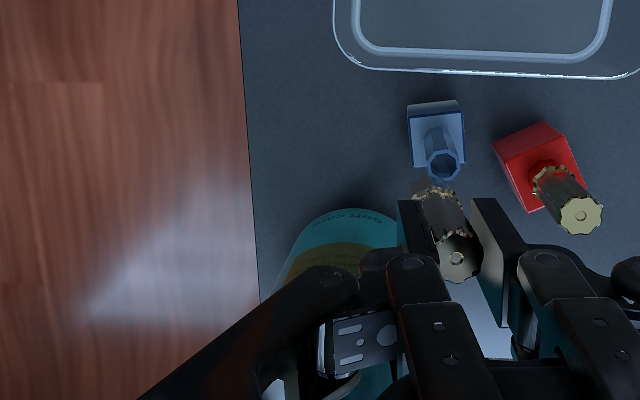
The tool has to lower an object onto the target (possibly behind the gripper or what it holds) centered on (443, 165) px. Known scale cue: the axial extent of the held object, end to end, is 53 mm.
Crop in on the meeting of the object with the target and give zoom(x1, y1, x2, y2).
zoom(350, 110, 500, 260)
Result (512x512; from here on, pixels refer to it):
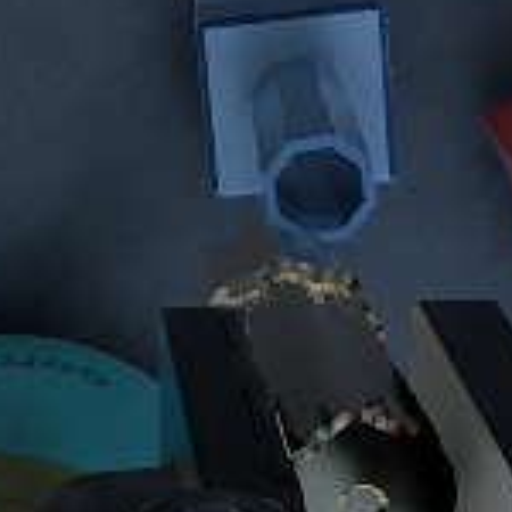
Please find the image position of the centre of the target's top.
(318, 190)
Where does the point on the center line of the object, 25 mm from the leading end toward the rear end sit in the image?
(304, 381)
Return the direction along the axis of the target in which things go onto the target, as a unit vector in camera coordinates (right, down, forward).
[0.14, -0.30, 0.94]
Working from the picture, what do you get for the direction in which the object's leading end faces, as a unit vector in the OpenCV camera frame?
[0.03, -0.32, 0.95]
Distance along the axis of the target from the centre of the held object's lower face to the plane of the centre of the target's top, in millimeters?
Unclear when looking along the axis: probably 16 to 40 mm. A side view would settle it.
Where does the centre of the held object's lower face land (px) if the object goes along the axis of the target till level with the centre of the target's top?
(259, 242)
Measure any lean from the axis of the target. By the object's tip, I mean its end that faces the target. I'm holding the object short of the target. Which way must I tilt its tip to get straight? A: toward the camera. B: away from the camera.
B
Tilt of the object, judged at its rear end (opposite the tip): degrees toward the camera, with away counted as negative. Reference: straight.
-3°
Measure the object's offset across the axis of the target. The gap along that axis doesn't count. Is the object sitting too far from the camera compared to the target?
Yes
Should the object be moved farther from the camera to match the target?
No
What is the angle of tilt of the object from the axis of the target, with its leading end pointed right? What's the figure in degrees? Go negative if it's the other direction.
-6
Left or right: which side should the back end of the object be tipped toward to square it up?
Left
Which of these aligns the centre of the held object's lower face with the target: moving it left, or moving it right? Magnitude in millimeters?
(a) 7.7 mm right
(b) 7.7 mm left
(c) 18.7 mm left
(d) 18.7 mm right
a
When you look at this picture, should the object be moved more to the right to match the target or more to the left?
right
